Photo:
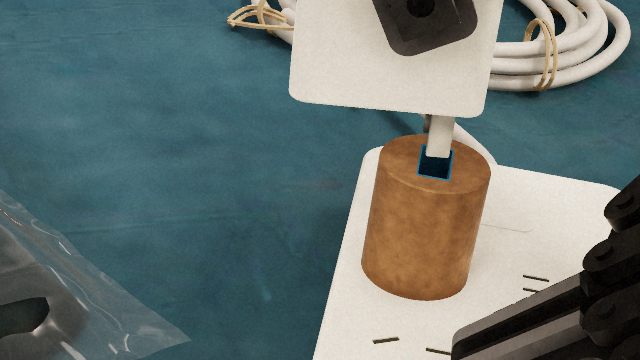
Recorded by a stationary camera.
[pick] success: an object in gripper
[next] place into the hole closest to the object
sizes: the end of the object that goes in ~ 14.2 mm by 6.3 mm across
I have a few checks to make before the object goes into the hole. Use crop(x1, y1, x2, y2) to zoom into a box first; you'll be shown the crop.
crop(300, 0, 530, 230)
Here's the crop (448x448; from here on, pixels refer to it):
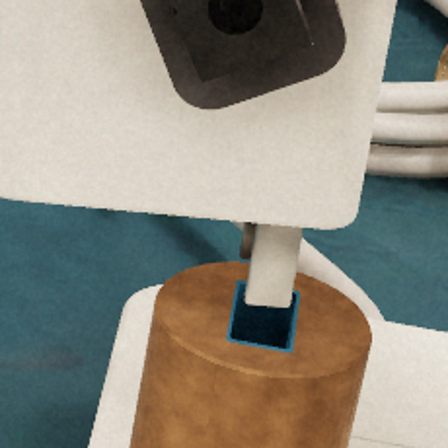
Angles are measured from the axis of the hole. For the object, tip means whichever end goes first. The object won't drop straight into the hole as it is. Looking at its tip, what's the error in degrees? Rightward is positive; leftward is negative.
+2°
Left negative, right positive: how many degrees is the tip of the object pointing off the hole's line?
2°
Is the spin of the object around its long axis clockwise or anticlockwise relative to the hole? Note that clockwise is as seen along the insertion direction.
Anticlockwise
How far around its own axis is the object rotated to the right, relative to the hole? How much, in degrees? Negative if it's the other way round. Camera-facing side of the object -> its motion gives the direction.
8
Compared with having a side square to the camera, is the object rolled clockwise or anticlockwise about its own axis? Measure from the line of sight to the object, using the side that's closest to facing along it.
Anticlockwise
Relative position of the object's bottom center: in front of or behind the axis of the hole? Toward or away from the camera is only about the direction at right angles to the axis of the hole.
In front
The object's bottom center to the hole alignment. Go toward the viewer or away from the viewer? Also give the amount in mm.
2.3 mm away
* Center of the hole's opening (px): [264, 315]
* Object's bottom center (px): [263, 281]
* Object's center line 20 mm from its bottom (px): [285, 152]
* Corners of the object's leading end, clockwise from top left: [238, 254], [282, 259], [290, 309], [244, 305]
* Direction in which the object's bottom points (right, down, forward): [-0.10, 0.85, 0.52]
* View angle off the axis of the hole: 61°
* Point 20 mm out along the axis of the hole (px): [289, 190]
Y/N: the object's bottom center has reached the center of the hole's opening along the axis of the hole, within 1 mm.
No
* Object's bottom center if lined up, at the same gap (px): [272, 275]
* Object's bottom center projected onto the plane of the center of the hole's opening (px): [255, 322]
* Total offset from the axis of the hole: 2.5 mm
